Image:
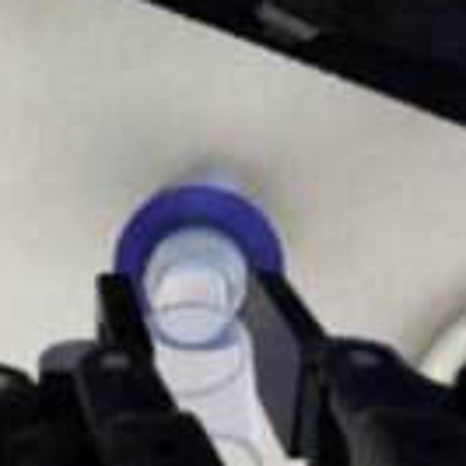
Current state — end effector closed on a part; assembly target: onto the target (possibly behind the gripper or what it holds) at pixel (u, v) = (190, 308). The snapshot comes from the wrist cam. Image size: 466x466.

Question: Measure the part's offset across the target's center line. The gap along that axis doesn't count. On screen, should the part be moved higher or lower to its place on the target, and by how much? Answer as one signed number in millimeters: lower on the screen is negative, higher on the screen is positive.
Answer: +2.7 mm
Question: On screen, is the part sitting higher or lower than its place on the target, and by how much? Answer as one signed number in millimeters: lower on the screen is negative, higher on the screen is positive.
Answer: -2.7 mm
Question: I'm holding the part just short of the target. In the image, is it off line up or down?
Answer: down
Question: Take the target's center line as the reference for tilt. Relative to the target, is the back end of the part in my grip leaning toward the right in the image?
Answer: Yes
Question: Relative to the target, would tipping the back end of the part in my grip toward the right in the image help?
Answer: No
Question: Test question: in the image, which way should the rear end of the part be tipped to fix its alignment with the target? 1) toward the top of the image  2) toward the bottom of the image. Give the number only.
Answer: 1
